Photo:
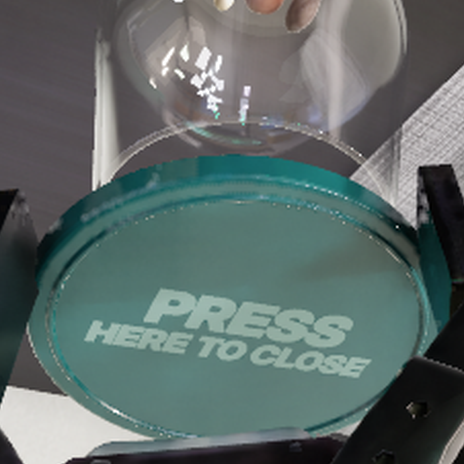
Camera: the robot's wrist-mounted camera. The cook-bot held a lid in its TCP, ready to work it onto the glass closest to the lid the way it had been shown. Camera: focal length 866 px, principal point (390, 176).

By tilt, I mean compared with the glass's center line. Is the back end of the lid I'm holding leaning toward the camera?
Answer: Yes.
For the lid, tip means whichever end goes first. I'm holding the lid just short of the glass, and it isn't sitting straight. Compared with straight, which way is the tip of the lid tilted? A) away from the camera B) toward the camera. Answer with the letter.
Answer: A
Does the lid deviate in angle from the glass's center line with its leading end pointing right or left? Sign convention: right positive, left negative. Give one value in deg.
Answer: -1.5
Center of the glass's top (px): (247, 229)
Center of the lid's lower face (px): (239, 311)
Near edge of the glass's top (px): (254, 116)
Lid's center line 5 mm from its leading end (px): (239, 328)
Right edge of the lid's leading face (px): (435, 314)
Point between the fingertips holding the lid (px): (231, 190)
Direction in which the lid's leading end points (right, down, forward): [-0.11, -0.64, 0.76]
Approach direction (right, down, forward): [-0.07, -0.72, 0.69]
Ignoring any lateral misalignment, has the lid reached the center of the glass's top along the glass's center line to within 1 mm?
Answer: No
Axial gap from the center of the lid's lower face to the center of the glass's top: 23.9 mm
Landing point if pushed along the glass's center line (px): (245, 228)
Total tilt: 6.5 degrees
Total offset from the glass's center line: 0.6 mm
